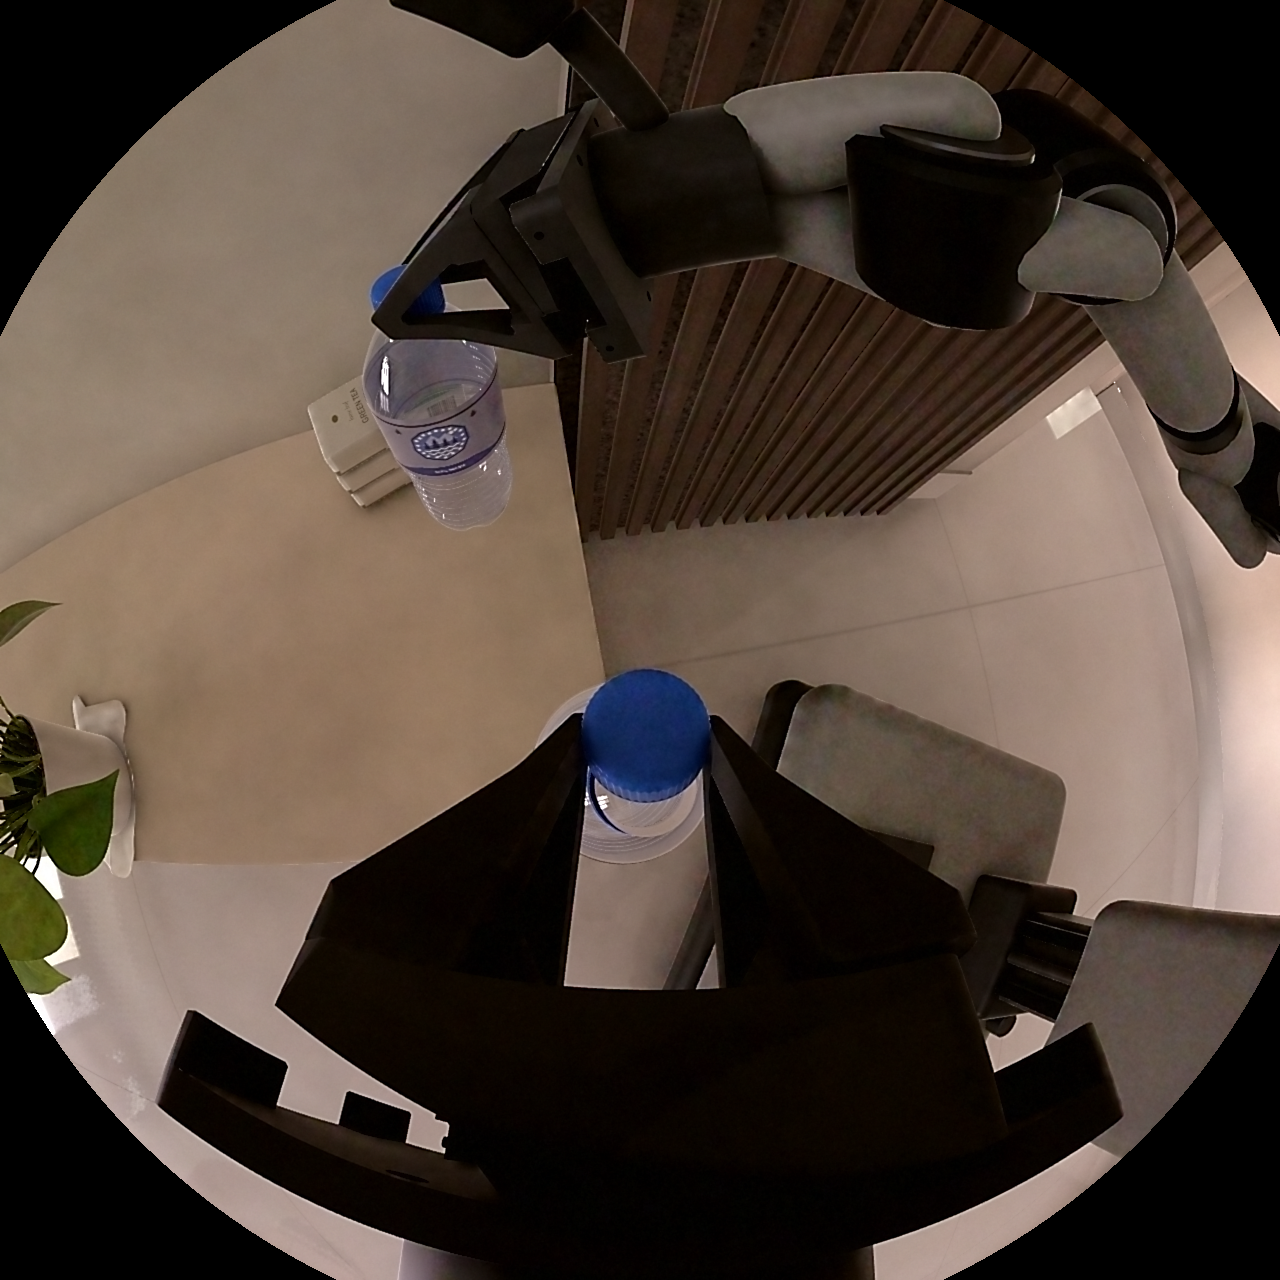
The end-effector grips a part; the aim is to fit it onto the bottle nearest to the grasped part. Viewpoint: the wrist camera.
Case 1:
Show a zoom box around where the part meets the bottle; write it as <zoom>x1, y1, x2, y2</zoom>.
<zoom>540, 620, 850, 930</zoom>
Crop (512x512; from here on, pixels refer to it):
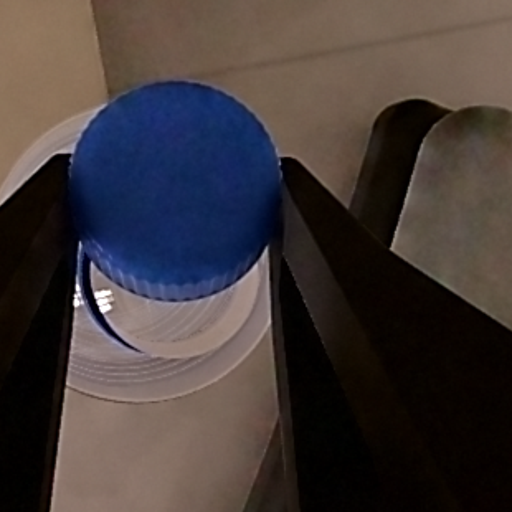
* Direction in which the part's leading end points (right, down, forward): [0.01, 0.46, 0.89]
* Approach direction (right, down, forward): [-0.15, 0.20, 0.97]
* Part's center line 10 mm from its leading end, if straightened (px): [186, 203]
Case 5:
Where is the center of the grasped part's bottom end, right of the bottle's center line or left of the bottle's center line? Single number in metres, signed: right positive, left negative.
-0.0016
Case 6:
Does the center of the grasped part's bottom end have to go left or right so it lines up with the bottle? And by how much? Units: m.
Right, 0.0016 m
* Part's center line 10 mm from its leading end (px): [175, 183]
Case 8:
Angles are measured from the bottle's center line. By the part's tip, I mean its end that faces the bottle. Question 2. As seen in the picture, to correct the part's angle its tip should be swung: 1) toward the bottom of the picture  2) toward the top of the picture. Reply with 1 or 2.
2
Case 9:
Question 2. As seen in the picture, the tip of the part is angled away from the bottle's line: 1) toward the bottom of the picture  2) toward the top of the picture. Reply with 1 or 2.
1
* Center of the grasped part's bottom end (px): [174, 202]
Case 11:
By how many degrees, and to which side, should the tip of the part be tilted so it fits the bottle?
8° to the left
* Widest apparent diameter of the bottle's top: 166 px
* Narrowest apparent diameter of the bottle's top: 160 px
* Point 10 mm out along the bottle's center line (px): [189, 284]
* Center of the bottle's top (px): [178, 277]
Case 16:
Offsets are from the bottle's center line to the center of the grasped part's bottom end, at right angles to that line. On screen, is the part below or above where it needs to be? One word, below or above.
above
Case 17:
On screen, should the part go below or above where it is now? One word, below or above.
below
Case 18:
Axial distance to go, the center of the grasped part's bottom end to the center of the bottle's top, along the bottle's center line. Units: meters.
Unclear when looking along the axis: probably 0.0020 to 0.0150 m. A look from the side would help.
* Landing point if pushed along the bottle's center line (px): [167, 202]
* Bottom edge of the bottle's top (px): [178, 359]
